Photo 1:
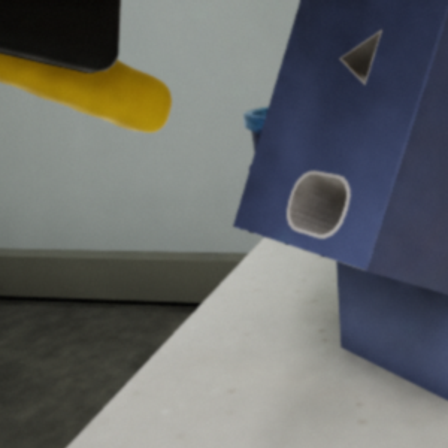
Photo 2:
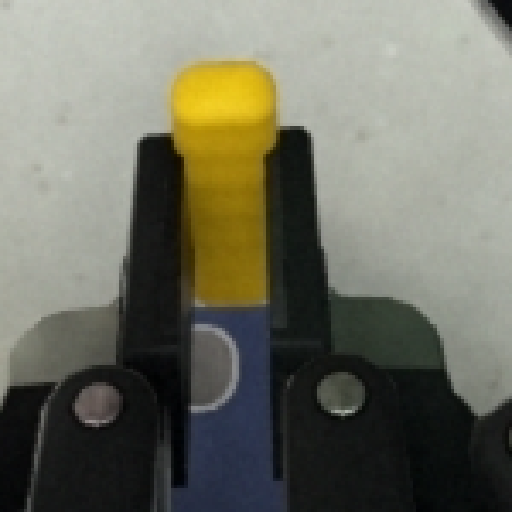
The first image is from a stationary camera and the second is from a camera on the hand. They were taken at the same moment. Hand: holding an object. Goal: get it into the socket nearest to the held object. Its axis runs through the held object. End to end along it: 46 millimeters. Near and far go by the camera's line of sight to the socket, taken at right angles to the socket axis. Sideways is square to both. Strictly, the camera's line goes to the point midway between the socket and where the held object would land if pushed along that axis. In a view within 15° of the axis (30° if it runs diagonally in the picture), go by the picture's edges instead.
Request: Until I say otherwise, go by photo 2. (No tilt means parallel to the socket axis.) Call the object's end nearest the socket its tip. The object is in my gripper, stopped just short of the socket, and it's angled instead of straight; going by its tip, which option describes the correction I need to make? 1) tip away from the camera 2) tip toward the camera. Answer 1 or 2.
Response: 1
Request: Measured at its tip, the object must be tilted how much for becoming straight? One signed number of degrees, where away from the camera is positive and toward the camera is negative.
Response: +2.0°
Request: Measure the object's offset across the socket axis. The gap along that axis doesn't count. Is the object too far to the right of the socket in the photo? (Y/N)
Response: Y
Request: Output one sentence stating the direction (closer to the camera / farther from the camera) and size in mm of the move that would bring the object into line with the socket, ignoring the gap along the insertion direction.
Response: Move it 6.6 mm farther from the camera.
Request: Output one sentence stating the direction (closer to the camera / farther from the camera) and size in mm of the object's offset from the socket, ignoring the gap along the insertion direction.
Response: The object is 6.6 mm closer to the camera.
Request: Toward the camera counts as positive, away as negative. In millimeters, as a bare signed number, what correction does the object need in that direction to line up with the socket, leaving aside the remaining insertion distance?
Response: -6.6
